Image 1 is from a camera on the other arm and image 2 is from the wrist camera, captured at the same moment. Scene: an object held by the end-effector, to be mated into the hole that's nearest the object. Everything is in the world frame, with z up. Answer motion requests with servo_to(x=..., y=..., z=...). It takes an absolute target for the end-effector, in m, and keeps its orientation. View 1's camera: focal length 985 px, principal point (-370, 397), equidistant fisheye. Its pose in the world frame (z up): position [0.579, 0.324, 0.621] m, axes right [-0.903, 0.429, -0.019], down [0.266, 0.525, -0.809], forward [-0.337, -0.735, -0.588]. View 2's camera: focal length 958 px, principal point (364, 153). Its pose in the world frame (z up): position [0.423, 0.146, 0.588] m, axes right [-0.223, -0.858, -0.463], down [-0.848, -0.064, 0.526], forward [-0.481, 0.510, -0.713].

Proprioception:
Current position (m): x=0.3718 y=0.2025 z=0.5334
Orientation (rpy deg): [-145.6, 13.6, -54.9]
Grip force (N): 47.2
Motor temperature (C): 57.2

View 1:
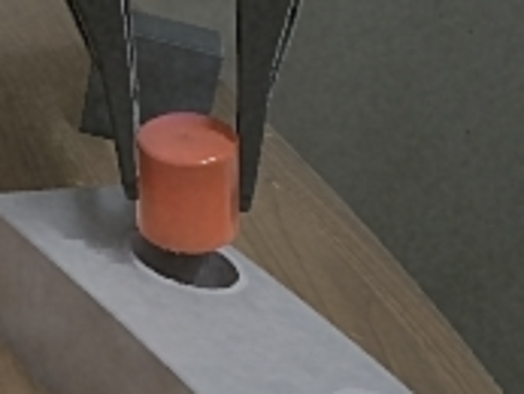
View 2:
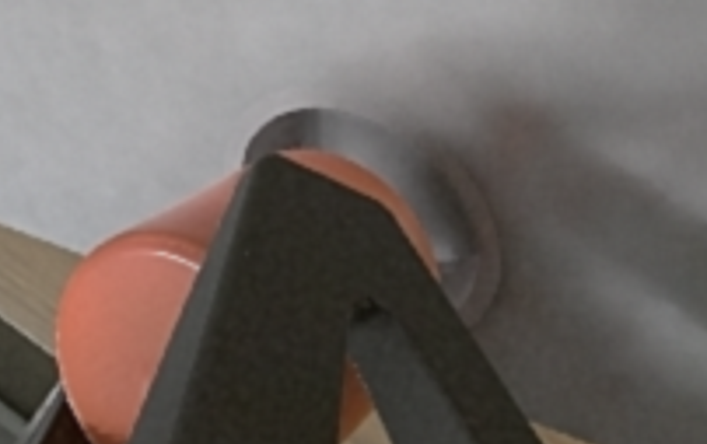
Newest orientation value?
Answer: [-145.6, 13.6, -54.9]
